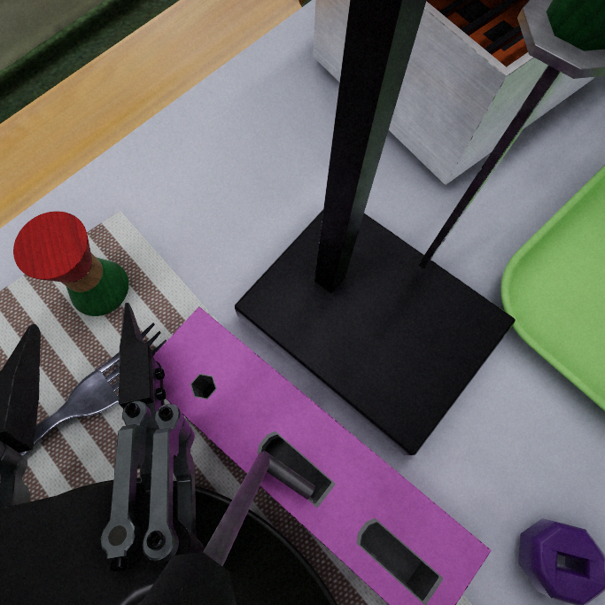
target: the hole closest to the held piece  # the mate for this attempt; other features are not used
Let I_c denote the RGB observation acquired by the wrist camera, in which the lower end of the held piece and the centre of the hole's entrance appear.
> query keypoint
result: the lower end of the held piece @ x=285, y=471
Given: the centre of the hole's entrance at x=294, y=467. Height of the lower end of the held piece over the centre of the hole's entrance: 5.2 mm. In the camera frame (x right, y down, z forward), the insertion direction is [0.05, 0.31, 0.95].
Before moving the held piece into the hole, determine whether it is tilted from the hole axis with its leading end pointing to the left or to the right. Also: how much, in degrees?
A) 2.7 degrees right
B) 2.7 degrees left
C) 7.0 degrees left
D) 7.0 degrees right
D
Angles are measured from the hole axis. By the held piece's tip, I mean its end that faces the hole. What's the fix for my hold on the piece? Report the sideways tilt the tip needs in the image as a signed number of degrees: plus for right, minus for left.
-7.0°
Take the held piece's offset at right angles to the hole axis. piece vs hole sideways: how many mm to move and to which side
3.8 mm, right
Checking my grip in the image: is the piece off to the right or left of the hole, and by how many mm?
Left, 3.8 mm
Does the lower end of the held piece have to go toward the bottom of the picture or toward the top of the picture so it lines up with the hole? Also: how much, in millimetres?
Up, 1.8 mm
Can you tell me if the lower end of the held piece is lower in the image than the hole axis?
Yes
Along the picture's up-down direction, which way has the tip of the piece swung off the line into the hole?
Upward
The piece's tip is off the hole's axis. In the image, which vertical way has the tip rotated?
Up
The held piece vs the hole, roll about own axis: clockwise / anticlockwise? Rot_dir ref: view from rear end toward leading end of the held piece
Anticlockwise
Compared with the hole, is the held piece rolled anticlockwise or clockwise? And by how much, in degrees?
Anticlockwise, 6.0 degrees
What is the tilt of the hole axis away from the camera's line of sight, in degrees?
1.1 degrees
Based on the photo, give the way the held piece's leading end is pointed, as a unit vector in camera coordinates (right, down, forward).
[0.17, -0.03, 0.99]
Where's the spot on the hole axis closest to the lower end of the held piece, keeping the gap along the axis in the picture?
x=294, y=467
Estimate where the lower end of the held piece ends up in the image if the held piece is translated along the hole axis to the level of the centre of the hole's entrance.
x=285, y=471
